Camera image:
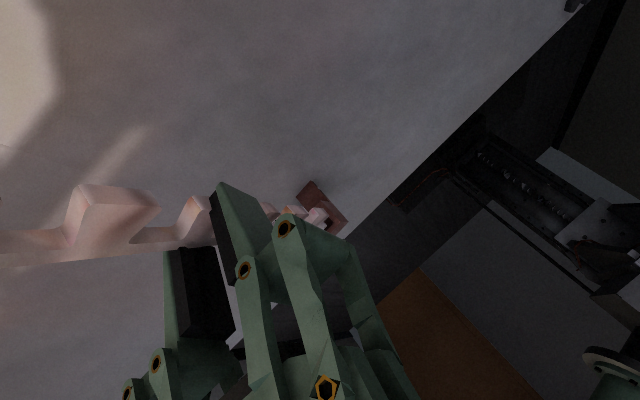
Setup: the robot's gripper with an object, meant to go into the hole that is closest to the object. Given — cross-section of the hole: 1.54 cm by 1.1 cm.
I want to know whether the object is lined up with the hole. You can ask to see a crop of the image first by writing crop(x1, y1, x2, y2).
crop(270, 170, 370, 270)
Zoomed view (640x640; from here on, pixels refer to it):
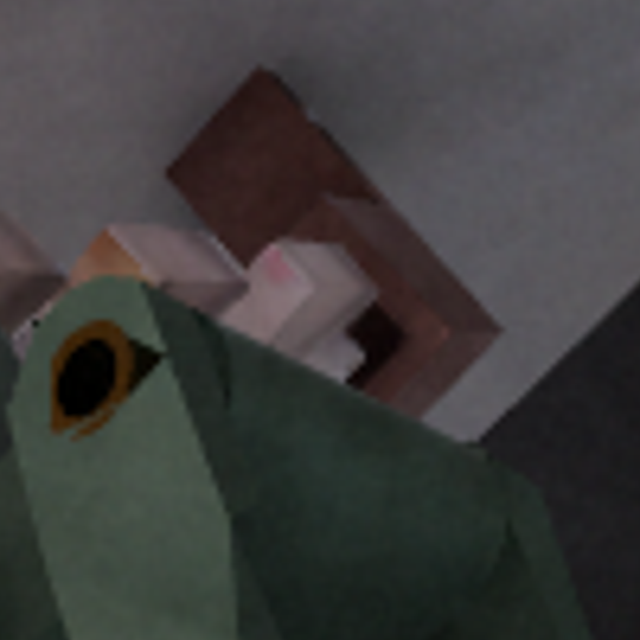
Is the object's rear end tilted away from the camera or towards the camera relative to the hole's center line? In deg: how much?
Can't tell exactly from this view: probably between 34° towards and 18° away. A closer look or another angle would help.
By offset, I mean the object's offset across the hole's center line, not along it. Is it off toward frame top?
No
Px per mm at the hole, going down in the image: 6.5
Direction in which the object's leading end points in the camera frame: [0.36, 0.06, 0.93]
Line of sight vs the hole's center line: 20°
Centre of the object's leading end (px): (323, 363)
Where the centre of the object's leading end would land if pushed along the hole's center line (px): (335, 363)
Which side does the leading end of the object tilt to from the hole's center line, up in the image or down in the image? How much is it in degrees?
Can't tell exactly from this view: probably between 34° up and 18° down. A closer look or another angle would help.
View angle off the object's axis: 21°
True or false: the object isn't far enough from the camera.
False
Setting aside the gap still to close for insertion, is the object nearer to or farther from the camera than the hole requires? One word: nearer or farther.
farther
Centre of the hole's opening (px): (352, 348)
